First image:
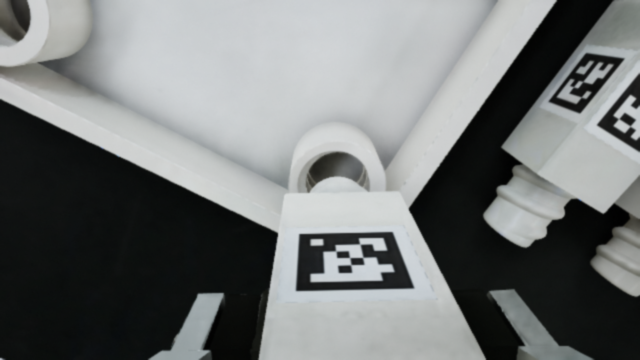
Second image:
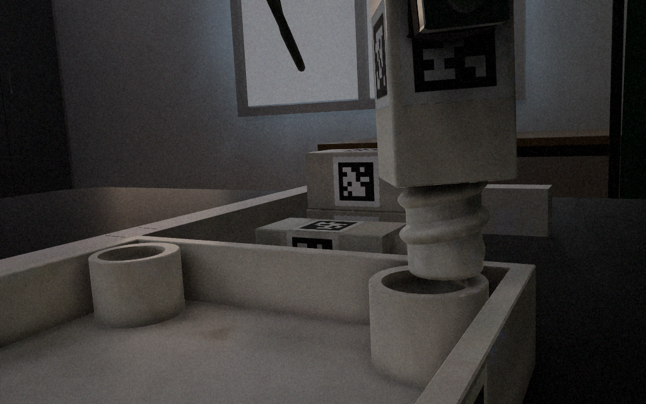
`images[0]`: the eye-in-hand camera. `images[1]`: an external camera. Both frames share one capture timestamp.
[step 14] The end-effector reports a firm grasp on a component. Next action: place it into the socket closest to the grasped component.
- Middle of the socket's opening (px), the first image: (334, 185)
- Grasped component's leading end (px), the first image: (336, 203)
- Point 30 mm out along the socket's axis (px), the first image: (339, 229)
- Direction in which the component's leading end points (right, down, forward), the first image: [-0.02, -0.36, 0.93]
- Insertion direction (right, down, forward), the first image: [0.00, -0.37, 0.93]
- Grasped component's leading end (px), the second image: (445, 271)
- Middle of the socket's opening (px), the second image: (424, 280)
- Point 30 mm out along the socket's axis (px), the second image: (422, 171)
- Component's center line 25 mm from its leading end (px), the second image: (441, 181)
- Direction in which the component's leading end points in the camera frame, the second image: [0.07, 0.99, 0.12]
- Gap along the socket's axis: 1.9 mm
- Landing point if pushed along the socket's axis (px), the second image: (445, 278)
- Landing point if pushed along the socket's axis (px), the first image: (336, 201)

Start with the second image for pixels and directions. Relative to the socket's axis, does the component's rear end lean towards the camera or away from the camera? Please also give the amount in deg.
1 degree away

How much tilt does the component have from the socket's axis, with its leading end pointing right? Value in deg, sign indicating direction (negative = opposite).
1

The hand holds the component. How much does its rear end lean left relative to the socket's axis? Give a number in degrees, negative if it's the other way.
1

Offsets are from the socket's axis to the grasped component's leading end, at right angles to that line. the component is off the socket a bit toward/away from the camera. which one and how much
away, 1.8 mm

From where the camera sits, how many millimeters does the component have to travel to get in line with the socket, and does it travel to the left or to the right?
5.6 mm, to the left

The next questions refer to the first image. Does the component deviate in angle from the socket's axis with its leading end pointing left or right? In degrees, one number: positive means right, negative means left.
-1

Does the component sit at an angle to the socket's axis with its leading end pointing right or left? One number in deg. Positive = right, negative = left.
-1

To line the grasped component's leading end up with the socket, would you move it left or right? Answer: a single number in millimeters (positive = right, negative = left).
0.0
